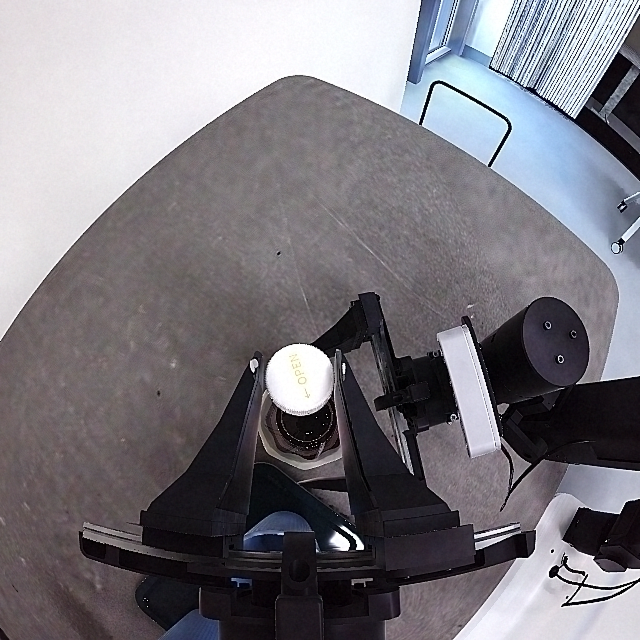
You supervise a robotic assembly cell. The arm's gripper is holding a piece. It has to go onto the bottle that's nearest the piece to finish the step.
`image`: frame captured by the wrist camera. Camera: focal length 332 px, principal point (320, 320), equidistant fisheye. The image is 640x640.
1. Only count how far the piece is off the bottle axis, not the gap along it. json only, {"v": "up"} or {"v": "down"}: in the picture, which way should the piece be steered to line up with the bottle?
{"v": "down"}
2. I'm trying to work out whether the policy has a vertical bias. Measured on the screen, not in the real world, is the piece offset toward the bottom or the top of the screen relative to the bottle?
Top
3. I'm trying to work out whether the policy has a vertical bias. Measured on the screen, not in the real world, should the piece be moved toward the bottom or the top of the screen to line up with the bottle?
Bottom
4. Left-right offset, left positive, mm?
3 mm
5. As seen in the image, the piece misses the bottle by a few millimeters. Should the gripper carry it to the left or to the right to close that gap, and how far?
To the right, 3 mm
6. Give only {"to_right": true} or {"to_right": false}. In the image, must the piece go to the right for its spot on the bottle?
{"to_right": true}
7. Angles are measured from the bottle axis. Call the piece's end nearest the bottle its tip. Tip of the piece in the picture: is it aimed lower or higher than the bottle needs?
lower
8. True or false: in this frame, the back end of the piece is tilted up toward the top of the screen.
True
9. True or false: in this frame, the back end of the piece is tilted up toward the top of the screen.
True
